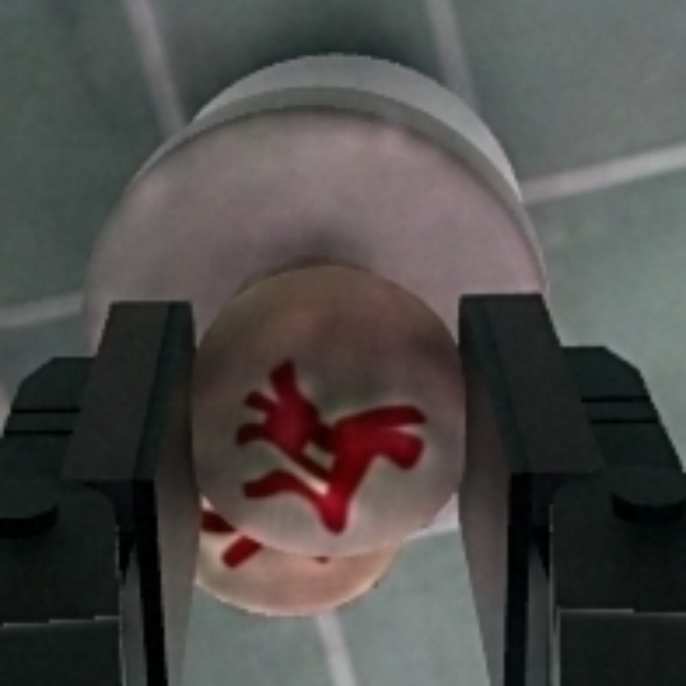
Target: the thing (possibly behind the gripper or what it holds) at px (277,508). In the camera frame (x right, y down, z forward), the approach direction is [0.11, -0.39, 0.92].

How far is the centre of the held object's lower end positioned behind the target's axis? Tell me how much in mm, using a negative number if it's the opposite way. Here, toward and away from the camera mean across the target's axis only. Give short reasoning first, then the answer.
Leading end at (327, 387), target at (277, 508)
Gap along the axis ≈ 5.3 mm
Pushed straight on, it lands at (331, 365)
Its miss has a component of 151.2 px toward the viewer
Scale that way ≈ 9.61 px/mm
Offset = 151.2 / 9.61 = 15.7 mm
Answer: -15.7
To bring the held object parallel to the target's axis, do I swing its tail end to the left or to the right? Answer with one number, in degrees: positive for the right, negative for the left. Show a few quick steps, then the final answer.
Leading end at (327, 387)
10 mm back along its center line: (328, 443)
If it were straight, that would be at (317, 432)
The difference has a component of 13.4 px to the right
At about 11.74 px/mm, that's 13.4 / 11.74 = 1.1 mm
Its tail end leans asin(1.1 / 10) = 6° that way, so its leading end points to the left
Answer: -6
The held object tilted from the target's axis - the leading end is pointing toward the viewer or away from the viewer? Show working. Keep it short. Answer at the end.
If it were straight, the held object would be seen about 23° from end-on
It's seen about 29° from end-on
Its tail end leans 29 - 23 = 6° away from the viewer, so its leading end points toward the viewer
Answer: Toward
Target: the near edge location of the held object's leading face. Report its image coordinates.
(357, 263)
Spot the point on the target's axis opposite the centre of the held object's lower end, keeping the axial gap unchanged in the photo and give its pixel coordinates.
(271, 533)
